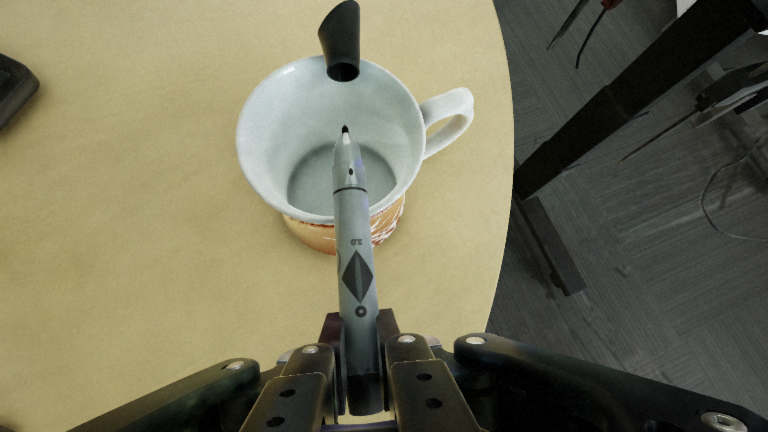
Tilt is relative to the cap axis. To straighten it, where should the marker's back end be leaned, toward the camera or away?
It should be leaned away from the camera.
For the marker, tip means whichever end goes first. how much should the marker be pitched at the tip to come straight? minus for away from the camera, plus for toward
+5°
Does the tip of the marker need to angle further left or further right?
Further right
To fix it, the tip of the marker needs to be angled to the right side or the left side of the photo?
It needs to be angled to the right side.
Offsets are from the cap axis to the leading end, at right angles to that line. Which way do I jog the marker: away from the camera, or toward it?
toward
